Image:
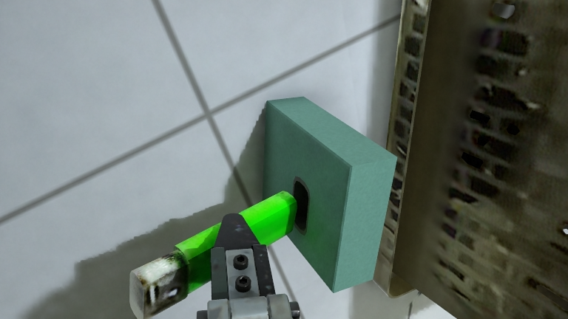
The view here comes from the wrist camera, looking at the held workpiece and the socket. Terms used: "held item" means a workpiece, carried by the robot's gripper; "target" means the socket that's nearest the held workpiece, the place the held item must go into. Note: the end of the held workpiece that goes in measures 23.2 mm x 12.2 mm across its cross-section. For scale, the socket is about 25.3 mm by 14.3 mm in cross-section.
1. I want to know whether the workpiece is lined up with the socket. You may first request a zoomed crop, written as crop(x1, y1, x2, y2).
crop(50, 49, 320, 319)
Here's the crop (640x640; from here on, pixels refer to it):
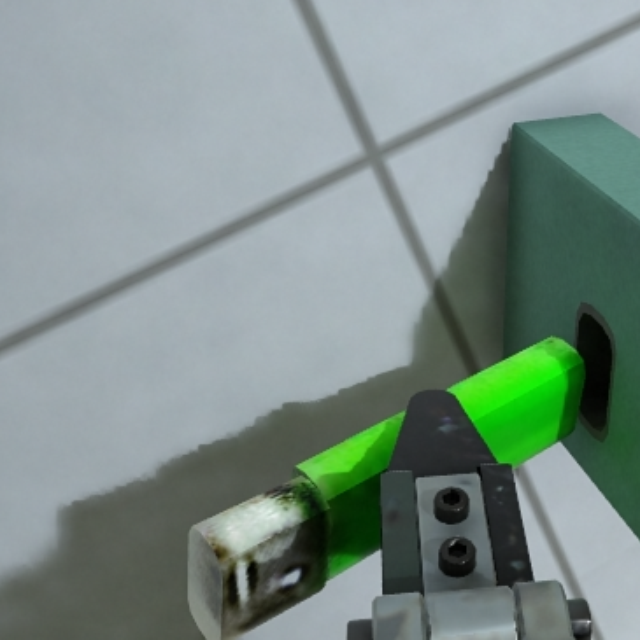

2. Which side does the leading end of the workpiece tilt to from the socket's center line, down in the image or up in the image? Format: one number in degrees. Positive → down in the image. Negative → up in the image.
-11.1

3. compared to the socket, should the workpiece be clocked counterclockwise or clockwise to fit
counterclockwise

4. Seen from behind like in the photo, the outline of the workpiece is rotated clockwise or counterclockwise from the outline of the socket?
clockwise

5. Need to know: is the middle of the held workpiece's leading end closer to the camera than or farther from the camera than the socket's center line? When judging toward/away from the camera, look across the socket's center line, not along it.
farther

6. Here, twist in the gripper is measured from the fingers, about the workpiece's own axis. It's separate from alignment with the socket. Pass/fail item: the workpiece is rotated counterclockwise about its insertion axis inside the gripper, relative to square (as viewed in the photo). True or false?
False

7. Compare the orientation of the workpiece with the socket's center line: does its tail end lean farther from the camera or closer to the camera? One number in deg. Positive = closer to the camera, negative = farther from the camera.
+12.6

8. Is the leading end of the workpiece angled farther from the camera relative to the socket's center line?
yes

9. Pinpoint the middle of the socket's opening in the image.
[592, 372]

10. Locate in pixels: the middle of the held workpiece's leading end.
[560, 386]

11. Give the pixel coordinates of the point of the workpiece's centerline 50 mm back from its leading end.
[360, 491]

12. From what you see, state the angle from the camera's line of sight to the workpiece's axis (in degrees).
54.1°

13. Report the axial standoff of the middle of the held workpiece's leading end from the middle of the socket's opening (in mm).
6 mm

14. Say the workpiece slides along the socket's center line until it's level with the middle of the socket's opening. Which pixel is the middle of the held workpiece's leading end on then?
[583, 381]

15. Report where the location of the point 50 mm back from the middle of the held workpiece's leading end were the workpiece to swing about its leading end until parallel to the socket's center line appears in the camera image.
[326, 443]

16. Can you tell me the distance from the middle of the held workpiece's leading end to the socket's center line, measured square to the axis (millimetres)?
5 mm
